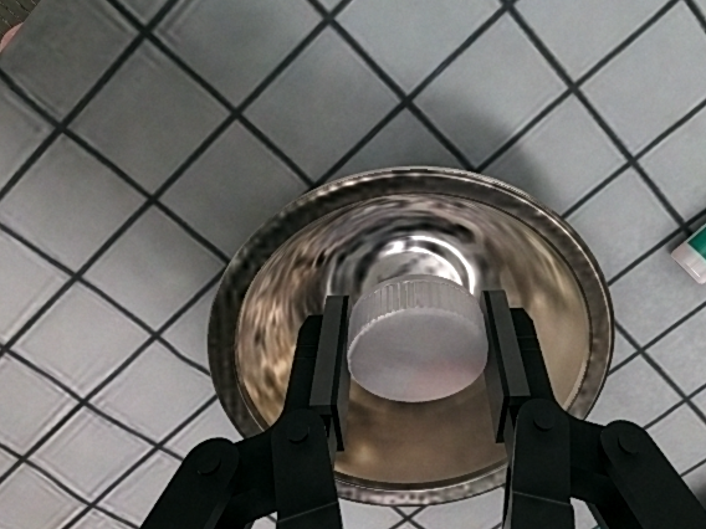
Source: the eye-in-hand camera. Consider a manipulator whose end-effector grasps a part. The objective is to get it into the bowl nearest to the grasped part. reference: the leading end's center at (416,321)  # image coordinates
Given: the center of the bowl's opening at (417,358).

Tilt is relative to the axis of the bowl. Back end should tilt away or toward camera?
toward

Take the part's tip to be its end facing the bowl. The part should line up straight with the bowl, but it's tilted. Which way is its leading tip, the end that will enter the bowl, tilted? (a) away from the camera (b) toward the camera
b

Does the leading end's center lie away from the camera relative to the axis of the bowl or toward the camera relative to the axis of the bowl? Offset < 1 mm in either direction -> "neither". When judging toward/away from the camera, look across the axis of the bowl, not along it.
toward

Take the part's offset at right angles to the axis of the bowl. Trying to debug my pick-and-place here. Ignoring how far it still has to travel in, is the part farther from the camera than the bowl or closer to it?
Closer

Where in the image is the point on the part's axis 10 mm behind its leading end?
(417,348)

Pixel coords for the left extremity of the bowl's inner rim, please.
(232,370)

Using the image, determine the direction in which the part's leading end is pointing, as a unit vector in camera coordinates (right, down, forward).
[-0.06, -0.56, 0.83]

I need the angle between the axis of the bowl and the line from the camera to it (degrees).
39

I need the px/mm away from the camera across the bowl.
2.5

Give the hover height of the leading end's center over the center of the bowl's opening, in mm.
5.5

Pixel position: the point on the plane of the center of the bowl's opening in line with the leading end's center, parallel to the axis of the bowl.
(415,311)

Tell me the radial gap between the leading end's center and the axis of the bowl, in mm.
18.0
